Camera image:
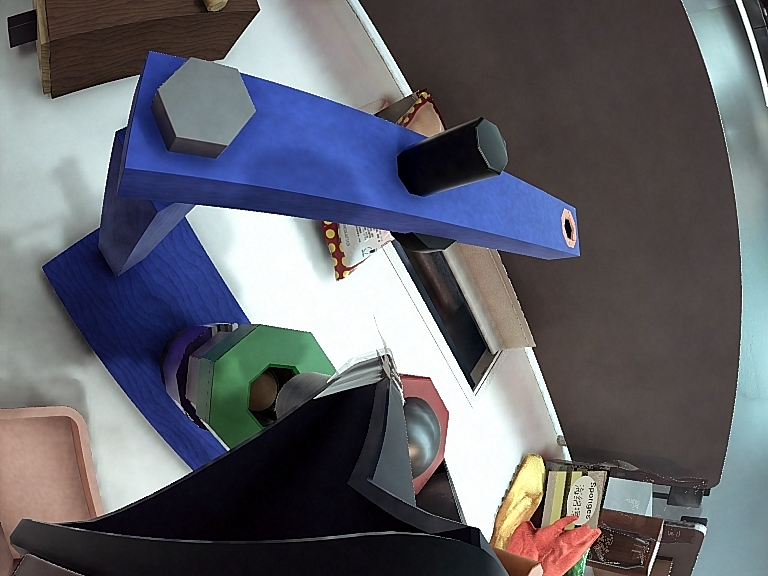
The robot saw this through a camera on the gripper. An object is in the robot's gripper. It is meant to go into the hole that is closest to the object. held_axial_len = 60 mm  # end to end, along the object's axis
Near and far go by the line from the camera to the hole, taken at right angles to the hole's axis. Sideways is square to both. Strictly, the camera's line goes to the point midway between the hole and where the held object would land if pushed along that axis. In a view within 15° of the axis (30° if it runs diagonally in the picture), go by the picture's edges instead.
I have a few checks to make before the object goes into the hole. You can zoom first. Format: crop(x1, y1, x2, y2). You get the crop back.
crop(110, 170, 500, 560)
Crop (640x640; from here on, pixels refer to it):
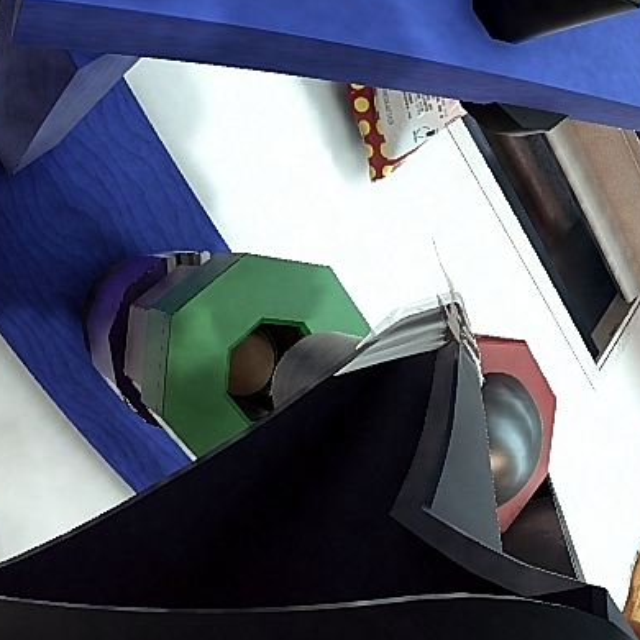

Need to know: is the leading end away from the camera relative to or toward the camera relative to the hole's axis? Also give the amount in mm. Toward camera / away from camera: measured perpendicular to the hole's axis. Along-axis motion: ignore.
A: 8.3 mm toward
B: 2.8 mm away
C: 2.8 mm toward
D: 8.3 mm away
A

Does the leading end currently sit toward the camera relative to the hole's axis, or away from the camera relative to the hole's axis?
Toward

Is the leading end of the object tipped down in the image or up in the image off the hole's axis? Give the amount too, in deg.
Up, 1 degree

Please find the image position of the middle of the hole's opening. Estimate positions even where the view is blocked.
(276, 374)

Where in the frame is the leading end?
(314, 385)

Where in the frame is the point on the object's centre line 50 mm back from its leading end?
(474, 440)

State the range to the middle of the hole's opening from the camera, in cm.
17.5 cm

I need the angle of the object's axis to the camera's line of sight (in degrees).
31 degrees

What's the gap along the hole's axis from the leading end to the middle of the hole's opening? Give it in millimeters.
32.9 mm

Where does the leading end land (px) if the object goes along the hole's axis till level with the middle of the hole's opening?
(251, 362)
